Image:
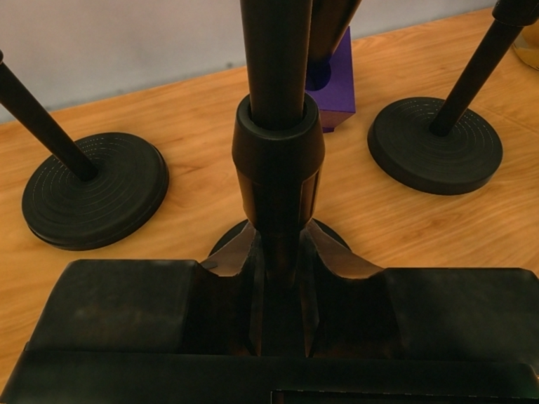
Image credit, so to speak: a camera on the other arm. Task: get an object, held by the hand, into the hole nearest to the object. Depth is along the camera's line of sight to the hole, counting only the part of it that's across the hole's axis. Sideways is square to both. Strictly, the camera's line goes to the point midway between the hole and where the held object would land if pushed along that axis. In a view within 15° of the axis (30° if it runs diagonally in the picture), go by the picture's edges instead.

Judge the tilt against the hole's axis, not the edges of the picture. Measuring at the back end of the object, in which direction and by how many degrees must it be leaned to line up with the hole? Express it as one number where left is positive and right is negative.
-9°
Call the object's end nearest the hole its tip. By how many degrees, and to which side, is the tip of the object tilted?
9° to the right
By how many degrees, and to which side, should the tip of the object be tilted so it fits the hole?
9° to the left
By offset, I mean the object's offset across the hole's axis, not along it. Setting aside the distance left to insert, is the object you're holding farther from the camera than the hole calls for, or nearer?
Farther
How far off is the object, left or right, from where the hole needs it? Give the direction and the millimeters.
7.8 mm left
